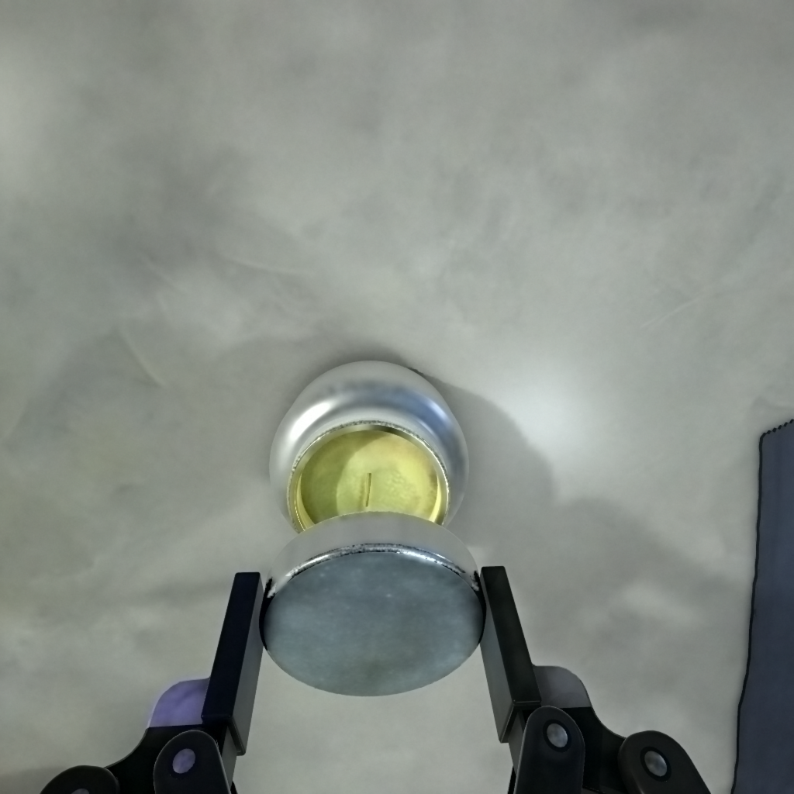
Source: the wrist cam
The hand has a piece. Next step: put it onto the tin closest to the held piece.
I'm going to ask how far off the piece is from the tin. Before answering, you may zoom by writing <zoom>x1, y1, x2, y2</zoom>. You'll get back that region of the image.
<zoom>140, 334, 600, 794</zoom>
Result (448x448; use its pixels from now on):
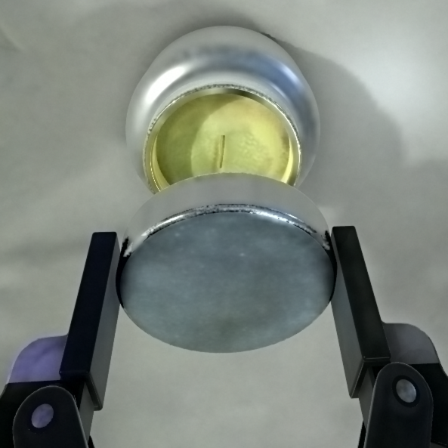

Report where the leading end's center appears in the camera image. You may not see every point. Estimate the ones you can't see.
(227, 250)

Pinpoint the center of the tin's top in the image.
(223, 161)

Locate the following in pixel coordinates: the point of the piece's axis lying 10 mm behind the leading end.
(228, 279)

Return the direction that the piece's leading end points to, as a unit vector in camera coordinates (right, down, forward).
[-0.06, -0.47, 0.88]

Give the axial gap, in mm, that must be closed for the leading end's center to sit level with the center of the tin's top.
32.4 mm

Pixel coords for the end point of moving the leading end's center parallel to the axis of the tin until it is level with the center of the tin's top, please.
(227, 195)

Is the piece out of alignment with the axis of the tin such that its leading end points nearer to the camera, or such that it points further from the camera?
Nearer

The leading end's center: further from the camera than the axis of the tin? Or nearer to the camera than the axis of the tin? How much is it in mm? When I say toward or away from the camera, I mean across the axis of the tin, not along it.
14.2 mm further

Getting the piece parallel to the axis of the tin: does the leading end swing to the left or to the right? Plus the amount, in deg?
1° right

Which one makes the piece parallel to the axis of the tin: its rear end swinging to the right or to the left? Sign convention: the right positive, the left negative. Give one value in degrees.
-1

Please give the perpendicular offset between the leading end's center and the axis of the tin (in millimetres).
14.4
